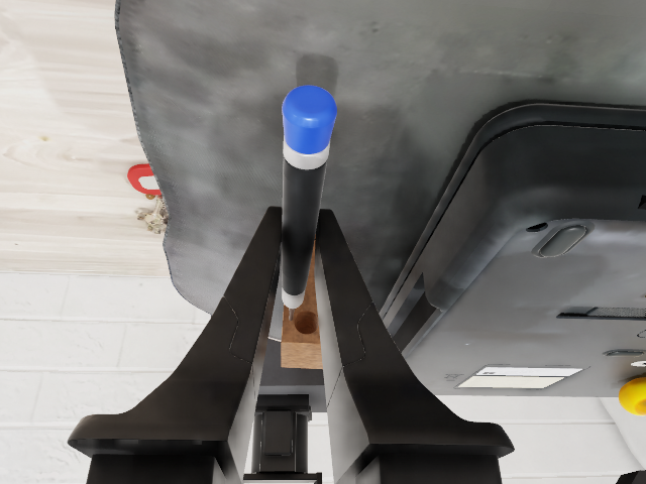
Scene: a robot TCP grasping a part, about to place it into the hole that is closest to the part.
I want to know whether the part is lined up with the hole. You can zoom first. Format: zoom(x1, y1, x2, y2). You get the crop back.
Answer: zoom(240, 270, 350, 380)
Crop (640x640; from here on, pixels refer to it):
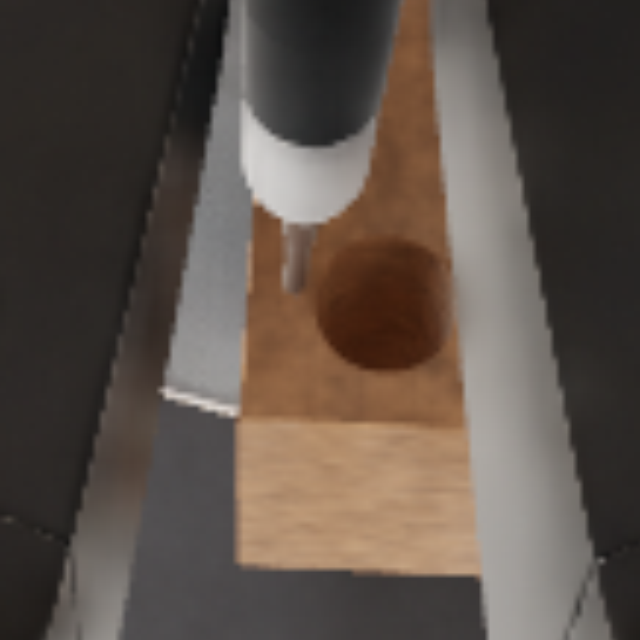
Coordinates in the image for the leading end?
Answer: [294, 296]
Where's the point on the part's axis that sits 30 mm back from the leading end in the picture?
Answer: [313, 84]
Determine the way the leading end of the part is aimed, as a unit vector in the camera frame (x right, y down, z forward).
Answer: [-0.09, 0.54, 0.83]
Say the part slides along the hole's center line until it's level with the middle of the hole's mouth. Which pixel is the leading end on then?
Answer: [294, 301]
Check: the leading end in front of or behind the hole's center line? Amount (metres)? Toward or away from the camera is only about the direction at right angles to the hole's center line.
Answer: In front, 0.0004 m
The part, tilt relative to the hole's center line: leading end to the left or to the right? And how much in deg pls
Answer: Left, 1°
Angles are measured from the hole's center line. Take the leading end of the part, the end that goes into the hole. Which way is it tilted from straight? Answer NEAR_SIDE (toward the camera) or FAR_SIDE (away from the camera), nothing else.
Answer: NEAR_SIDE
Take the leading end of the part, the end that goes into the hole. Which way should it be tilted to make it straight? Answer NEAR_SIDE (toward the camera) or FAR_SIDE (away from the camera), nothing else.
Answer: FAR_SIDE
